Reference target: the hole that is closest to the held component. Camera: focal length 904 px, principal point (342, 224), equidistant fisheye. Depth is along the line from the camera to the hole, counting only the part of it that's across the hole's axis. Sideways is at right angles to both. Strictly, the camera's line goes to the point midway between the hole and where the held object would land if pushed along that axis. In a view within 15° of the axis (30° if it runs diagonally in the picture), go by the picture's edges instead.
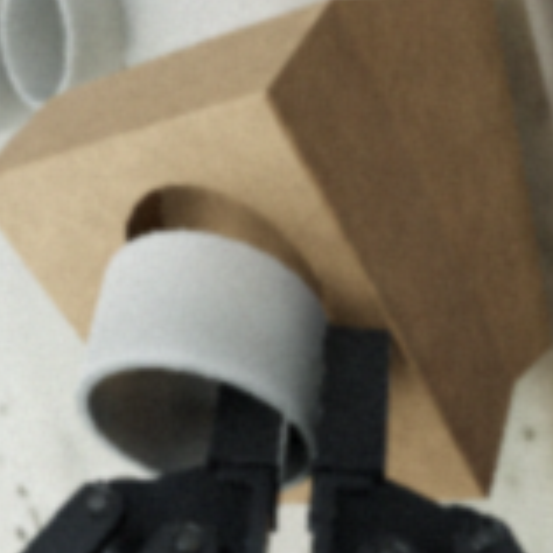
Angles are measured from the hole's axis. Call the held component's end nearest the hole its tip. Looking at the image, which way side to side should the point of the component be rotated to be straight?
Right
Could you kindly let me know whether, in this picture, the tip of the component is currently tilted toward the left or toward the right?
The tip is tilted toward the left.
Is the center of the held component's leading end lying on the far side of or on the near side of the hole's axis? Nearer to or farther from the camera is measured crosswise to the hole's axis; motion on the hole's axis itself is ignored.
Near side
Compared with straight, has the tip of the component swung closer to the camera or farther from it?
closer
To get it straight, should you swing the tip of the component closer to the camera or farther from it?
farther
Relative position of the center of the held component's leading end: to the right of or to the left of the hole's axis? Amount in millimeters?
0.6 mm right
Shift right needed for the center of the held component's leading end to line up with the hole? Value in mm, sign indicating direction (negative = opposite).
-0.6
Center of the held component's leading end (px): (218, 314)
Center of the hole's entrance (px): (226, 291)
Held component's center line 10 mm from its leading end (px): (208, 381)
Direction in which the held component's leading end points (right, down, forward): [0.05, -0.76, 0.65]
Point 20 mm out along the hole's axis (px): (164, 401)
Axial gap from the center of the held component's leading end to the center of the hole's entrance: 5.5 mm
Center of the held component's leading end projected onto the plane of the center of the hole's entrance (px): (234, 286)
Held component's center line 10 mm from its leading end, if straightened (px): (188, 370)
